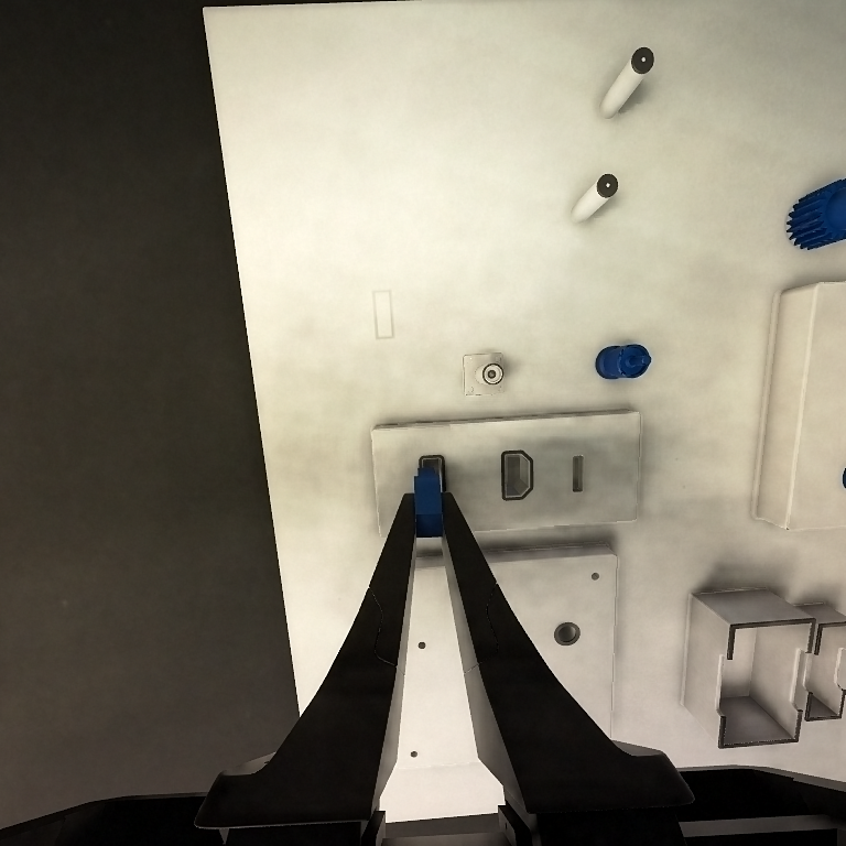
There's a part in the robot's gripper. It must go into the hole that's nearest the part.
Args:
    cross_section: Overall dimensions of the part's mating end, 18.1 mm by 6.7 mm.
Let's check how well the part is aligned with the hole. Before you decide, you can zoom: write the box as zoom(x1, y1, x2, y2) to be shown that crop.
zoom(370, 410, 490, 530)
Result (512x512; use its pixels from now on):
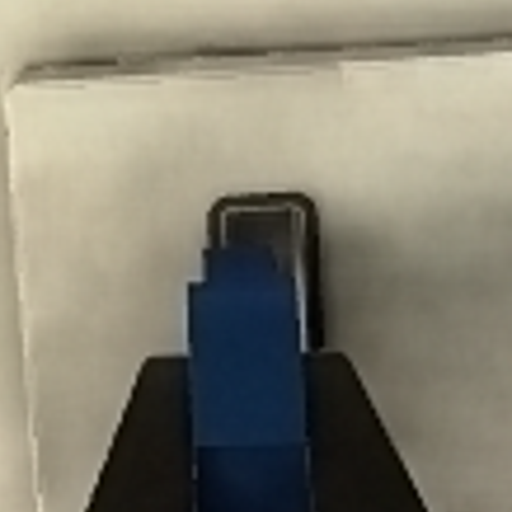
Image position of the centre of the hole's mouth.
(267, 303)
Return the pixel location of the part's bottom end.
(240, 328)
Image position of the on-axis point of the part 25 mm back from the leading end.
(251, 490)
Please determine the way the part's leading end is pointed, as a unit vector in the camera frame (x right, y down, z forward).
[-0.03, -0.32, 0.95]
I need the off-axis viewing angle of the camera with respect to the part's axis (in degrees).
31°
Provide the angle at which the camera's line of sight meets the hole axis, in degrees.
19°
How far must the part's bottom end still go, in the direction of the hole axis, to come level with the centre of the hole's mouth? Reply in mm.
5 mm
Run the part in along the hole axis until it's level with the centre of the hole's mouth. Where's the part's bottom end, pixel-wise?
(237, 311)
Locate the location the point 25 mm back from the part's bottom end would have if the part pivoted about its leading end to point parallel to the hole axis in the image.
(253, 439)
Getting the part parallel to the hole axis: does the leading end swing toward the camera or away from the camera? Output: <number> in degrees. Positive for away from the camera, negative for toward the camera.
10
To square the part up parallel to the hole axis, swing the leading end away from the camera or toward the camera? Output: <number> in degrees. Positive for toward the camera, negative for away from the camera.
-10
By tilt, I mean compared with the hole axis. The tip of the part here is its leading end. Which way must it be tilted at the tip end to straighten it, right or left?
left
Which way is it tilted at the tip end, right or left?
right
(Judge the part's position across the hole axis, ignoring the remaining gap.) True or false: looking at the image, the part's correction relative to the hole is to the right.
True
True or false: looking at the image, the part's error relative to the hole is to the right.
False
